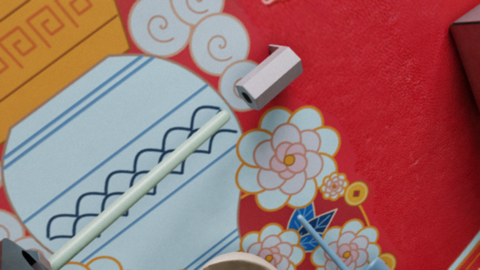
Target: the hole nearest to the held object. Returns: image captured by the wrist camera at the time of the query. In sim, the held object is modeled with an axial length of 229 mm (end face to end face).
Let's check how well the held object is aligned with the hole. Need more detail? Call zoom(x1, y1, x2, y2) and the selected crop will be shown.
zoom(180, 60, 280, 160)
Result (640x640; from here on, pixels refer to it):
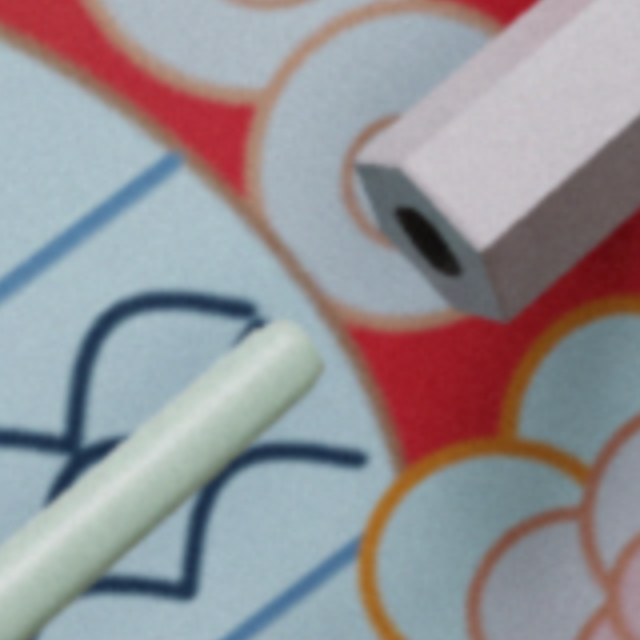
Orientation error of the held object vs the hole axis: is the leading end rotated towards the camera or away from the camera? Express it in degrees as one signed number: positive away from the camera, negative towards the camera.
15
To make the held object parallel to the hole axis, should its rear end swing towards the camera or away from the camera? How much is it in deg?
15 degrees away
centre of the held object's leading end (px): (303, 342)
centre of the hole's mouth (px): (428, 241)
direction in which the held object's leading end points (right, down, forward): [0.65, -0.60, 0.46]
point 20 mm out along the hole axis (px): (238, 405)
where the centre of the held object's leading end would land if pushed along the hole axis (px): (424, 238)
